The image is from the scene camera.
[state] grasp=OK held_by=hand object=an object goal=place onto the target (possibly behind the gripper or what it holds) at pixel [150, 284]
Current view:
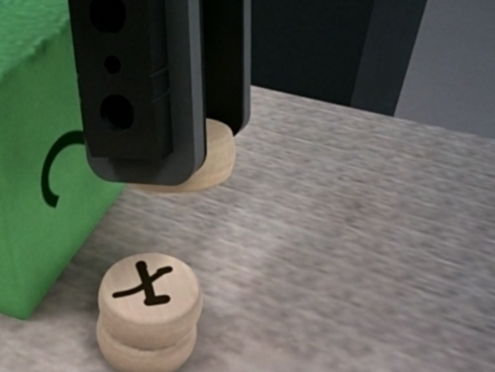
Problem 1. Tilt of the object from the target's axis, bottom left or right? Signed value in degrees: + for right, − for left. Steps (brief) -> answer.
Bottom at (175, 176)
10 mm back along its center line: (174, 129)
If it were straight, that would be at (176, 135)
The difference has a component of 1.7 px left
At about 4.93 px/mm, that's 1.7 / 4.93 = 0.3 mm
Its top leans asin(0.3 / 10) = 2° that way, so its bottom points right
=> +2
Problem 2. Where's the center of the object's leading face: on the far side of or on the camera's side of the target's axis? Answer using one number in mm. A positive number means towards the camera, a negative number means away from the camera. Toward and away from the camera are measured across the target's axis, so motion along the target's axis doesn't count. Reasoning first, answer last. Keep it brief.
Bottom at (175, 176), target at (150, 284)
Gap along the axis ≈ 26.5 mm
Pushed straight on, it lands at (172, 266)
Its miss has a component of 18.0 px away from the camera
Scale that way ≈ 2.94 px/mm
Offset = 18.0 / 2.94 = 6.1 mm
=> -6.1
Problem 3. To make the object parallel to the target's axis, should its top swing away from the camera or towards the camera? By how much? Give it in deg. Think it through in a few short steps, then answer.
If it were straight, the object would be seen about 54° from end-on
It's seen about 71° from end-on
Its top leans 71 - 54 = 17° away from the camera, so its bottom points towards the camera
=> Towards, 17 deg
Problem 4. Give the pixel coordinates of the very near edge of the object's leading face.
(175, 195)
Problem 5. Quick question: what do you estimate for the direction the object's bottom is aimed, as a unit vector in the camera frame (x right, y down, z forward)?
[0.07, 0.89, 0.45]
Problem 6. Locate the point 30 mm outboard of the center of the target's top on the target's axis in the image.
(149, 179)
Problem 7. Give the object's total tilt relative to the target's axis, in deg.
17 deg
